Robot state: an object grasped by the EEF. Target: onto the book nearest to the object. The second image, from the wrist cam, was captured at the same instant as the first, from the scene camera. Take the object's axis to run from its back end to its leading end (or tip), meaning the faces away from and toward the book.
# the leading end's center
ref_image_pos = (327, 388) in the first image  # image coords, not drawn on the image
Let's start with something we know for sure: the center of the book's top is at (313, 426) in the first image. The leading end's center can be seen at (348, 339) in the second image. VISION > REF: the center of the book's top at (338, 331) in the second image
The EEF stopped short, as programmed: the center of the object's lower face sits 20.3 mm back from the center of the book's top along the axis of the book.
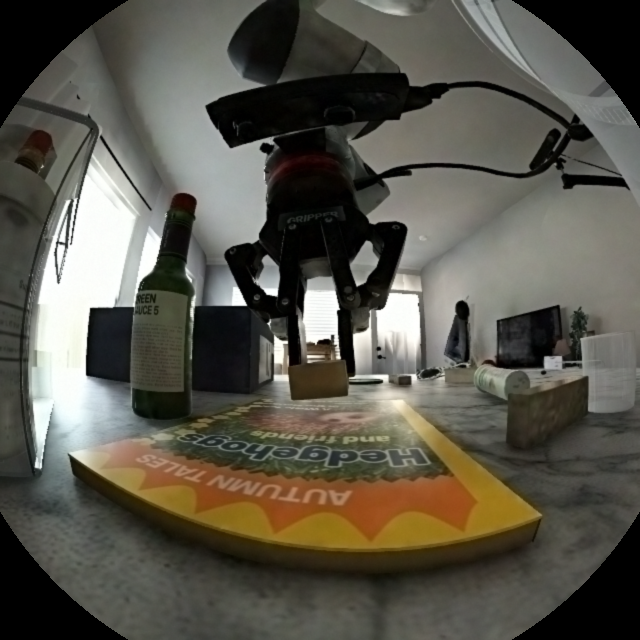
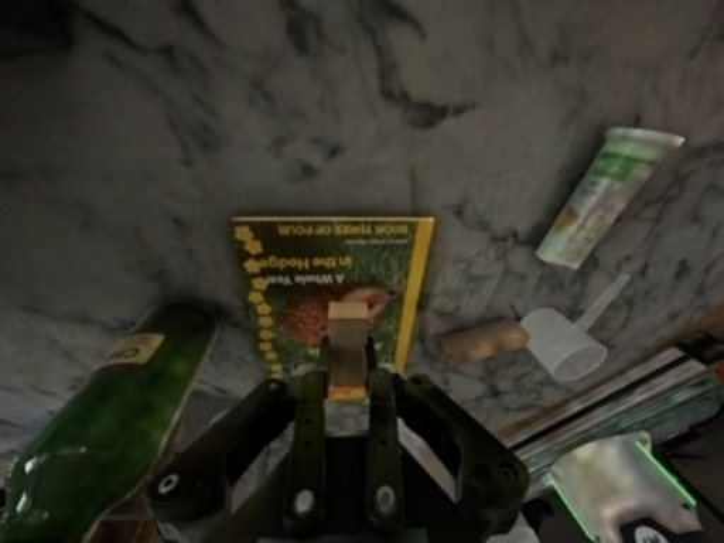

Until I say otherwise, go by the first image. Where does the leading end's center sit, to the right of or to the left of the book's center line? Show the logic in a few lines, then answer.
Leading end at (327, 388), book at (313, 426)
Gap along the axis ≈ 20.3 mm
Pushed straight on, it lands at (327, 422)
Its miss has a component of 13.9 px to the right
Scale that way ≈ 1.79 px/mm
Offset = 13.9 / 1.79 = 7.8 mm
=> right
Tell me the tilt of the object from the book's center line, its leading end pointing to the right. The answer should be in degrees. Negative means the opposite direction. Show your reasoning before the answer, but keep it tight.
Leading end at (327, 388)
10 mm back along its center line: (325, 371)
If it were straight, that would be at (327, 370)
The difference has a component of 1.9 px to the left
At about 1.74 px/mm, that's 1.9 / 1.74 = 1.1 mm
Its back end leans asin(1.1 / 10) = 6° that way, so its leading end points to the right
=> 6
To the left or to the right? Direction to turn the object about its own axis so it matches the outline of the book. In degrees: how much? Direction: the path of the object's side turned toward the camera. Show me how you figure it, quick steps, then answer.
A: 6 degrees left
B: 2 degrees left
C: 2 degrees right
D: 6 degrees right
Across its leading end, its midline runs from (305, 390) to (349, 385)
Matched to the book, that would run from (305, 390) to (349, 386)
So it's rolled about 2° to the right
=> B
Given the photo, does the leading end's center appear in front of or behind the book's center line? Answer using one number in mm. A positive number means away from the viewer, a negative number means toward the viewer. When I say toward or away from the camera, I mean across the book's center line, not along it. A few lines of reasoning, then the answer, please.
The first image: leading end at (327, 388), book at (313, 426)
The second image: leading end at (348, 339), book at (338, 331)
Let g be the gap along the axis, d the offset away from the first image's camera, and s the offset to the right in the first image
s ≈ 7.8 mm
In the first image it looks 22.2 mm out along the axis: 0.97 g + 0.25 d - 0.01 s = 22.2
In the second image it looks 6.7 mm out along the axis: 0.71 g - 0.7 d - 0.06 s = 6.7
Solving: g = 20.3 mm, d = 10.3 mm
=> 10.3
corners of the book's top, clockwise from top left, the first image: (67, 453), (263, 397), (403, 399), (543, 515)
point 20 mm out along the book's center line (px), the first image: (313, 390)
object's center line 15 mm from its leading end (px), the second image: (348, 356)
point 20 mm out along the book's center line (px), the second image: (340, 350)
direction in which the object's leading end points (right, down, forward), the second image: [-0.04, -0.54, 0.84]
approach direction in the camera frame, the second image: [-0.14, -0.51, 0.85]
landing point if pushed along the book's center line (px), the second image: (346, 321)
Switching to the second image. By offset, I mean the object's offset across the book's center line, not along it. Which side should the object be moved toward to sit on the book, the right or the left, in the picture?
left
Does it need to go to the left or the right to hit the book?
left
